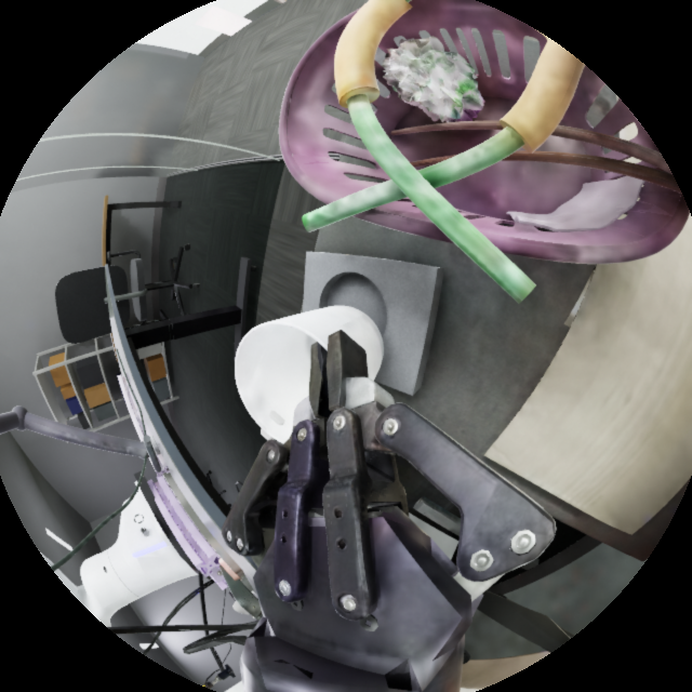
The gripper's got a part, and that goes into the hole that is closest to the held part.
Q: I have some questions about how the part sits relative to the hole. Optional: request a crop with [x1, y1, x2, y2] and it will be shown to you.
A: [170, 210, 430, 470]
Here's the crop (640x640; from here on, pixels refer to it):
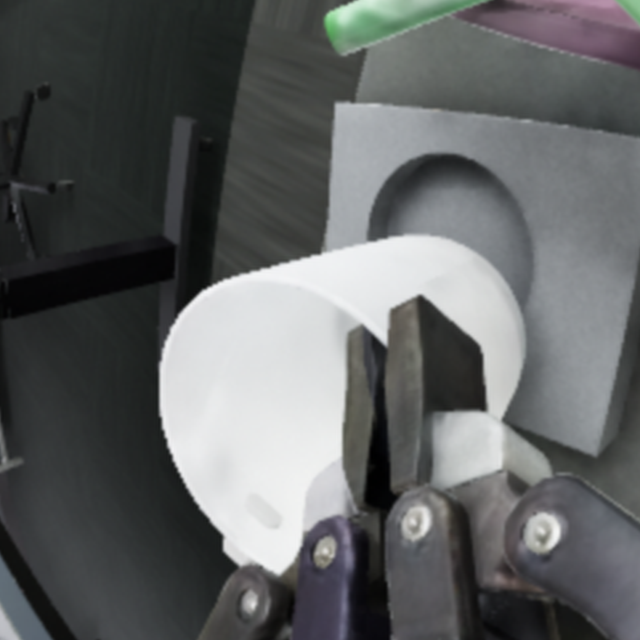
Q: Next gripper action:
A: Swing the part's rear end 6 degrees up in the image and 14 degrees away from the camera, pivoting on its leading end. Move the part 23.5 mm up in the image and 6.2 mm toward the camera. Then slide it straight in.
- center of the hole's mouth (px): (443, 253)
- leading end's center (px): (428, 334)
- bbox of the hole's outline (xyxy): [367, 152, 533, 350]
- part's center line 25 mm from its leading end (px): (397, 358)
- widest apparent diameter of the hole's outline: 201 px
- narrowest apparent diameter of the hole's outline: 162 px
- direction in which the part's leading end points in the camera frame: [0.34, -0.28, 0.90]
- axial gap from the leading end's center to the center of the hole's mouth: 13.3 mm
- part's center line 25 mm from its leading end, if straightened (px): (378, 355)
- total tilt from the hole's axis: 15 degrees
